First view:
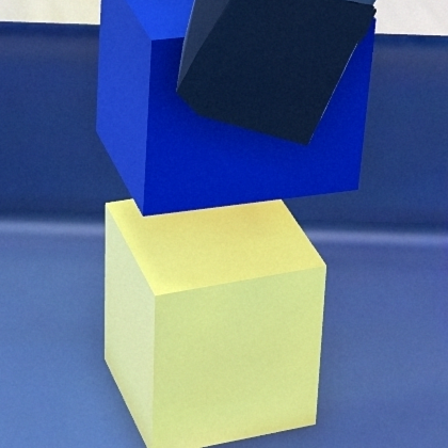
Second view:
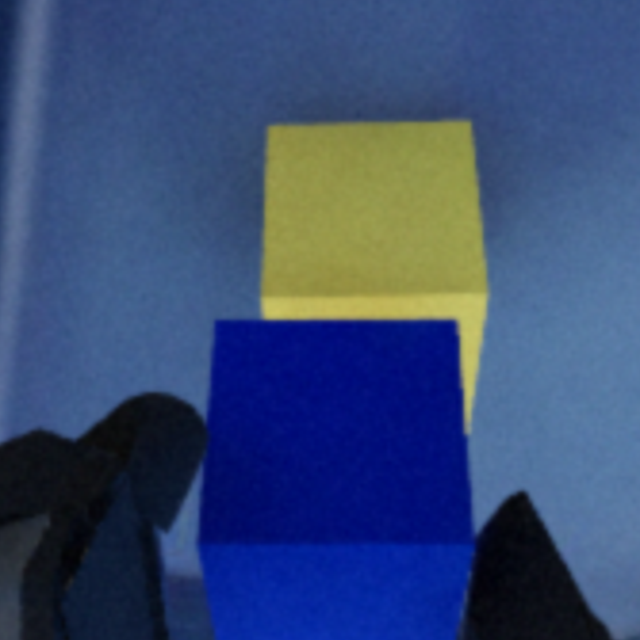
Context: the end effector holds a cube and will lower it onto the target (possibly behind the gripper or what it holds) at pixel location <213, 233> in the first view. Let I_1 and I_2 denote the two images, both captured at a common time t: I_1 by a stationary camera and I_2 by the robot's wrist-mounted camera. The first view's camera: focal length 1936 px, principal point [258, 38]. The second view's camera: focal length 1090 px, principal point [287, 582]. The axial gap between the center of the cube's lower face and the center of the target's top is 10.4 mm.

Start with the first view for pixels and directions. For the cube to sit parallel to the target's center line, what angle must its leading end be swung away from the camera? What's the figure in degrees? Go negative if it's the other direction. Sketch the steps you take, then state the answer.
If it were straight, the cube would be seen about 60° from end-on
It's seen about 60° from end-on
Its rear end leans 60 - 60 = 0°
So: 0
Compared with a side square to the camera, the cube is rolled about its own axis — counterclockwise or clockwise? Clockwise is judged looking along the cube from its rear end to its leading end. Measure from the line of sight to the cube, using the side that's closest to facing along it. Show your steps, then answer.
Across its leading end, its midline runs from [118, 172] to [327, 148]
Square to the camera, that would run from [114, 152] to [334, 167]
So it's rolled about 21° counterclockwise
So: counterclockwise
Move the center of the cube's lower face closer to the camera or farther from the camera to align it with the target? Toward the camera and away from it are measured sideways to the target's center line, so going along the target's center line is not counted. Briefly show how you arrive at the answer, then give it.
The first view: leading end at [224, 159], target at [213, 233]
The second view: leading end at [335, 420], target at [372, 372]
Let g be the gap along the axis, d the offset away from the first view's camera, and s the offset to the right in the first view
s ≈ 1.4 mm
In the first view it looks 11.8 mm out along the axis: 0.84 g + 0.54 d = 11.8
In the second view it looks -4.7 mm across the axis (right is positive): -0.93 d + 0.37 s = -4.7
Solving: g = 10.4 mm, d = 5.6 mm
So: closer
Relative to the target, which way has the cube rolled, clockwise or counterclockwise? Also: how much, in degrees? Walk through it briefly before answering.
Across its leading end, its midline runs from [118, 172] to [327, 148]
Matched to the target, that would run from [119, 173] to [326, 147]
So it's rolled about 1° clockwise
So: clockwise, 1°
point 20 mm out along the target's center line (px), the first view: [217, 124]
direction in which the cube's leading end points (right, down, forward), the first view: [-0.07, 0.89, 0.44]
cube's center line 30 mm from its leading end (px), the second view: [335, 629]
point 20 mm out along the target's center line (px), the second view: [374, 498]
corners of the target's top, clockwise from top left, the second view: [260, 297], [490, 294], [468, 436], [275, 438]
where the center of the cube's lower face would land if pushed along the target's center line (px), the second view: [336, 356]
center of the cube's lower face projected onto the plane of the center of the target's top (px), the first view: [222, 214]
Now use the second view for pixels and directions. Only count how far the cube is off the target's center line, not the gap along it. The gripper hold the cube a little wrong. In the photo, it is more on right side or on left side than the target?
Left side
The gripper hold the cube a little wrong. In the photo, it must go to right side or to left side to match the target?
Right side
